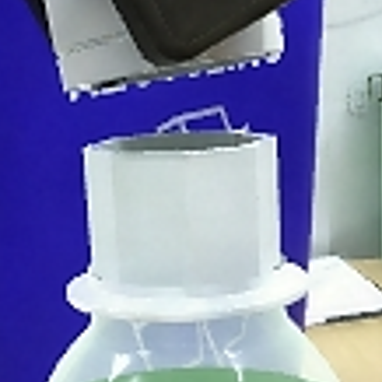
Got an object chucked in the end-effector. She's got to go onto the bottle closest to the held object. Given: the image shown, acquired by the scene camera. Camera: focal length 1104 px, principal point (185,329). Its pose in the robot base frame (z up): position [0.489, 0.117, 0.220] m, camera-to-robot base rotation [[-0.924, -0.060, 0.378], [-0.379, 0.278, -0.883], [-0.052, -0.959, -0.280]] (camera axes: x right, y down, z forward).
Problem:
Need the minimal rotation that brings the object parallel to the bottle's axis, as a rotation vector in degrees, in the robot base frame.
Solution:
[-2, -9, 0]
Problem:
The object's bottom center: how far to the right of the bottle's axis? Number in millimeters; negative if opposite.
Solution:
-0.4
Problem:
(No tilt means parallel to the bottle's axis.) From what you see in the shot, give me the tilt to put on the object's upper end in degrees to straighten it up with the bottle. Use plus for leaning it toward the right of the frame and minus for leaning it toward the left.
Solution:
7.5°
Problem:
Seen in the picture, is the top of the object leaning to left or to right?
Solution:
left
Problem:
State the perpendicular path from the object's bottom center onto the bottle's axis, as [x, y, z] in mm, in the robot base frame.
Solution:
[-3.5, 7.4, 0.0]
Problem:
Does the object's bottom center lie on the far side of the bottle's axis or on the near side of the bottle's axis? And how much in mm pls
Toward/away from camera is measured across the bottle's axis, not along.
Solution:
Can't tell exactly from this view: probably between 6.0 mm to the near side and 11.0 mm to the far side. A closer look or another angle would help.
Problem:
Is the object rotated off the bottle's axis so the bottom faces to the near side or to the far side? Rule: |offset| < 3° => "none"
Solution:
Near side
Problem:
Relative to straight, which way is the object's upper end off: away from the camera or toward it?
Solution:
Its upper end is off away from the camera.
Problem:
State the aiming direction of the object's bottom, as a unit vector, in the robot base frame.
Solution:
[-0.16, 0.03, -0.99]
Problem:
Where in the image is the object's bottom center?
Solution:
(174,73)
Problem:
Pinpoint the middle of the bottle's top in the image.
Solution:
(180,141)
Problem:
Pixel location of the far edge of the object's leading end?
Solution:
(175,77)
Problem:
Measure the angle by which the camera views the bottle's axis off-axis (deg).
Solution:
83.4°
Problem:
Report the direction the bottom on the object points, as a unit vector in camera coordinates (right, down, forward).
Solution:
[0.18, 0.97, 0.19]
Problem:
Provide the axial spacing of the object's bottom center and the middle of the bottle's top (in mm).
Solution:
8.2 mm
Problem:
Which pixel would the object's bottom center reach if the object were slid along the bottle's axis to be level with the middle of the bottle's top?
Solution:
(177,135)
